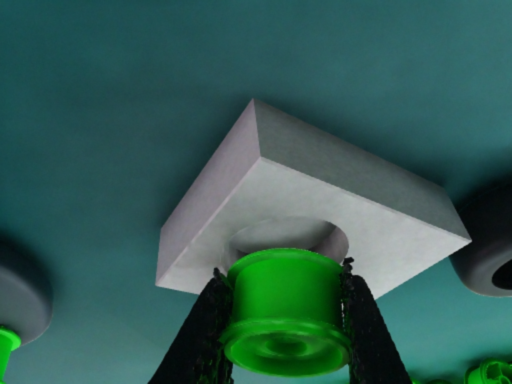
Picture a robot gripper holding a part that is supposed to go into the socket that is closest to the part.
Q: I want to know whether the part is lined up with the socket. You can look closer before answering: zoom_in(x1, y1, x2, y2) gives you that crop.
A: zoom_in(180, 154, 410, 384)
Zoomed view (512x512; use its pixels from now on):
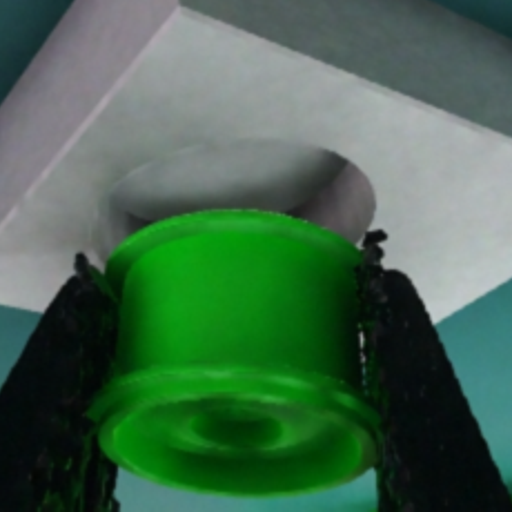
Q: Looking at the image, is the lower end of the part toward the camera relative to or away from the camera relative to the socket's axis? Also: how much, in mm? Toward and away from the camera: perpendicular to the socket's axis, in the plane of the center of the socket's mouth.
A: Toward, 0.3 mm
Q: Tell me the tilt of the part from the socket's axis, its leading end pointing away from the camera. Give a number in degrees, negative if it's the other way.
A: 2
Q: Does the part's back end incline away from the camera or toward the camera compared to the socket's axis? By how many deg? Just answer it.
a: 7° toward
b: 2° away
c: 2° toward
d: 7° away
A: c
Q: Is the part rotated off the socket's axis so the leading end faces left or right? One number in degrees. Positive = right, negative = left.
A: 8
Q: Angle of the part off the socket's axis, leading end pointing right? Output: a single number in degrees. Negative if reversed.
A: 8
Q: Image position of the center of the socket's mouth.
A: (232, 226)
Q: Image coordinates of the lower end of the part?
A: (239, 277)
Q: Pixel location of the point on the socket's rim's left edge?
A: (91, 246)
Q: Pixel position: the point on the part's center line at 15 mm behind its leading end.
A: (236, 391)
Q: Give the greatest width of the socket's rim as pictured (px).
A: 288 px
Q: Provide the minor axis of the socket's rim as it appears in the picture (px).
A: 155 px
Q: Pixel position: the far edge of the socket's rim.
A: (242, 293)
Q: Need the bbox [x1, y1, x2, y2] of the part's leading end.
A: [106, 200, 375, 340]
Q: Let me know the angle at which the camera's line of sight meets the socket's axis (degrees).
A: 58°
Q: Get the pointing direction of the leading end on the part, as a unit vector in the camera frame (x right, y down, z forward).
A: [0.07, -0.73, 0.68]
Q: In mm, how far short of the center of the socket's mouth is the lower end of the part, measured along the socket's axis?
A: 7.8 mm
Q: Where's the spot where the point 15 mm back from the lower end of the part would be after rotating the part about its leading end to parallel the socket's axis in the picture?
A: (256, 393)
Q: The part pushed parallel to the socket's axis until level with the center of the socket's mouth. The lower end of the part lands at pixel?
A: (231, 225)
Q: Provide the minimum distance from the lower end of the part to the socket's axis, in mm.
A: 0.3 mm
